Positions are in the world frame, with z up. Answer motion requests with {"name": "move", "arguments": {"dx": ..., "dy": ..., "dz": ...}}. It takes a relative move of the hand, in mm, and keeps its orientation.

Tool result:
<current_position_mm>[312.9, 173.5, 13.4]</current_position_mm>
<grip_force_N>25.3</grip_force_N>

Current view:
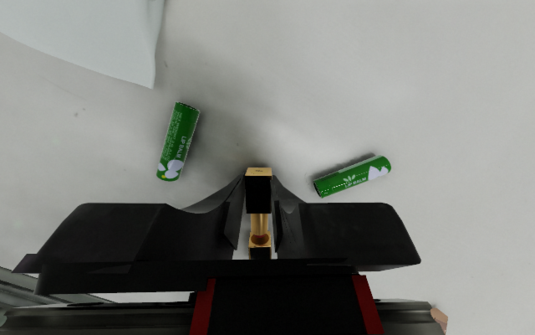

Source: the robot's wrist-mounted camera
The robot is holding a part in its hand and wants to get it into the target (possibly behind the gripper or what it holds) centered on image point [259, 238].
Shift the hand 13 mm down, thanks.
{"name": "move", "arguments": {"dx": 0.0, "dy": 0.0, "dz": -13.0}}
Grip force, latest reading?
25.3 N
